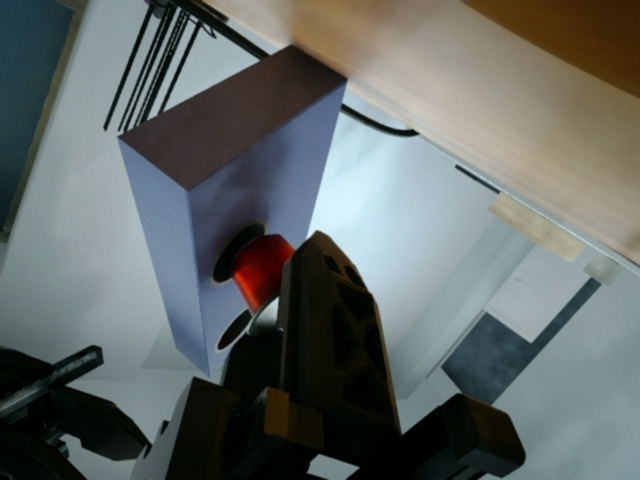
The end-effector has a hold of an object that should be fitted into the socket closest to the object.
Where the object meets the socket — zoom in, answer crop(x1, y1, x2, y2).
crop(200, 180, 320, 300)
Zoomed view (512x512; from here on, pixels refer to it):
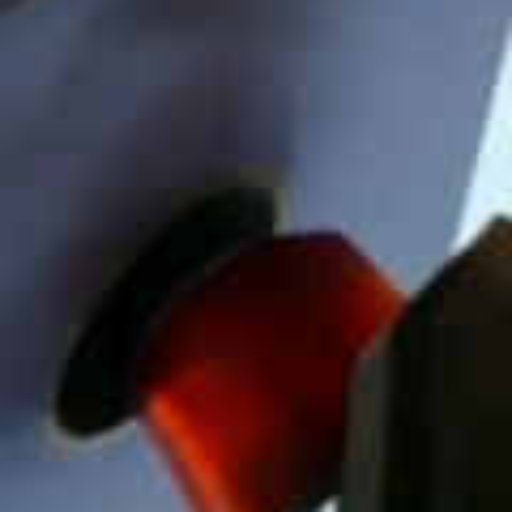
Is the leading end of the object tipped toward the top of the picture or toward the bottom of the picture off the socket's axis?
Up
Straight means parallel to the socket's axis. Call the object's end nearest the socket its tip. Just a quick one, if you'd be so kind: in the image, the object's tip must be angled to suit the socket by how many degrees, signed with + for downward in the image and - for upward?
+13°
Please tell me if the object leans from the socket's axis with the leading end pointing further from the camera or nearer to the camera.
Further
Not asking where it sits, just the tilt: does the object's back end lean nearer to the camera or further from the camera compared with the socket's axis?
Nearer
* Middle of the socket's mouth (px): (171, 311)
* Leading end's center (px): (215, 289)
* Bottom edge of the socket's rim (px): (69, 436)
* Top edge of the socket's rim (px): (270, 189)
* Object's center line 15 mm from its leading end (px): (312, 417)
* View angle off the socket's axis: 69°
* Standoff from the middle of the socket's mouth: 2 mm
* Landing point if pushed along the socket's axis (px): (200, 277)
